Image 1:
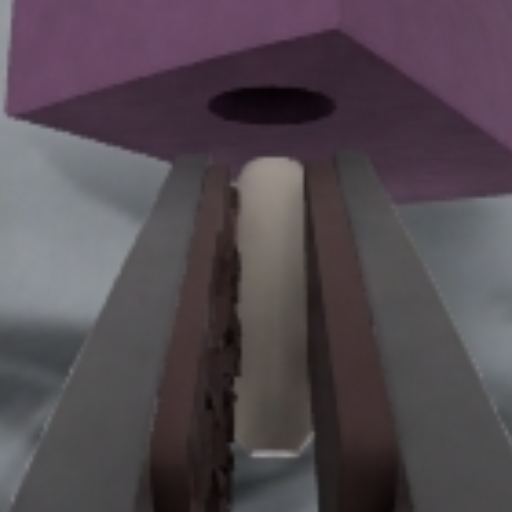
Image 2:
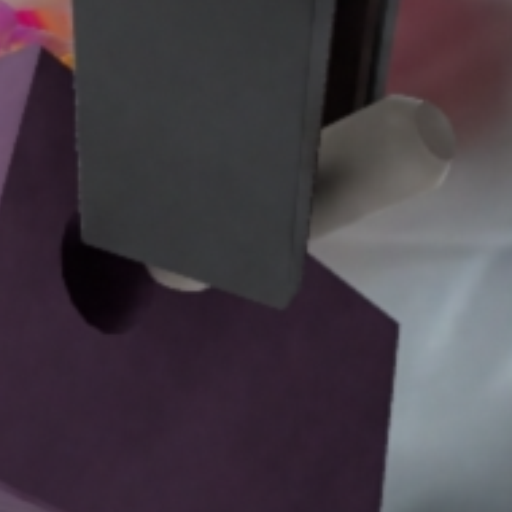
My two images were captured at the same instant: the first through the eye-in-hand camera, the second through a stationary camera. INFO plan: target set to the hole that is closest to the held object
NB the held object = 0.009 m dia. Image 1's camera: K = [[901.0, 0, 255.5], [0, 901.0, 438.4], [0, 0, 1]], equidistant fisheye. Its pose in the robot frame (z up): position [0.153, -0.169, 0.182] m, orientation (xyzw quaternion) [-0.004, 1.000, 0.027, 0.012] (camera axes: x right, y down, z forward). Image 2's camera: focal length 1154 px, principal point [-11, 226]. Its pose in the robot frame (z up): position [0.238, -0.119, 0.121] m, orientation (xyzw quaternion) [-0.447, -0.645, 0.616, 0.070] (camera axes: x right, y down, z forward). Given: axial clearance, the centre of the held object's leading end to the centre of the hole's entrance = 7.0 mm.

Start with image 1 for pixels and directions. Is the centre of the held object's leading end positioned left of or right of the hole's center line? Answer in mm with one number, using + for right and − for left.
0.3
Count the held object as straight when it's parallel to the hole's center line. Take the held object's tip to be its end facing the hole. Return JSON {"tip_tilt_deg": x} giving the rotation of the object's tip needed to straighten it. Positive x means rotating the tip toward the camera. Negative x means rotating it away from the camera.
{"tip_tilt_deg": 12}
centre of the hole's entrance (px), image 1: [271, 107]
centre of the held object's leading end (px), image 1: [273, 166]
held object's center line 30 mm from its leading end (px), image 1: [273, 428]
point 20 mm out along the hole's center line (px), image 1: [270, 278]
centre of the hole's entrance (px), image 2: [109, 265]
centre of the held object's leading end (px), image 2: [162, 256]
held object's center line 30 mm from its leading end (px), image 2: [407, 144]
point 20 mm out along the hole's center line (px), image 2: [267, 237]
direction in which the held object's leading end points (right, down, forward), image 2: [-0.56, 0.33, 0.76]
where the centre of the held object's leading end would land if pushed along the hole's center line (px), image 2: [111, 266]
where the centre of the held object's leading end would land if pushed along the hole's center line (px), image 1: [273, 107]
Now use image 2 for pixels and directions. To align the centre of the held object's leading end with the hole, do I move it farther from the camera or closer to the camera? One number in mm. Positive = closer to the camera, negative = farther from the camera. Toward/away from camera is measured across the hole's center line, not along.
0.3
